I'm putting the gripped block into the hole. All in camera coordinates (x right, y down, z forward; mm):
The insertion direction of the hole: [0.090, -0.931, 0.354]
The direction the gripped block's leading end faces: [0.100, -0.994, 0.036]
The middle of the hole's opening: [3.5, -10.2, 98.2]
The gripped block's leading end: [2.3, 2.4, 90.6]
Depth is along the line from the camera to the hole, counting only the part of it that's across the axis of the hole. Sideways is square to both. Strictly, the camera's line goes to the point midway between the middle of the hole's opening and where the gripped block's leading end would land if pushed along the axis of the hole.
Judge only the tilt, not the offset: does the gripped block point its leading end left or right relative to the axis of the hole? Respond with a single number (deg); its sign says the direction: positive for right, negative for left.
0.8
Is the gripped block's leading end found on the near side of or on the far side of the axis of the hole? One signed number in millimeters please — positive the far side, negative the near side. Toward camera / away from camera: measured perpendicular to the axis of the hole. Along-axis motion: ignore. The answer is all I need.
-2.7
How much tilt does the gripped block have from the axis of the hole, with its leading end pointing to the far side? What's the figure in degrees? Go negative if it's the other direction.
-18.7
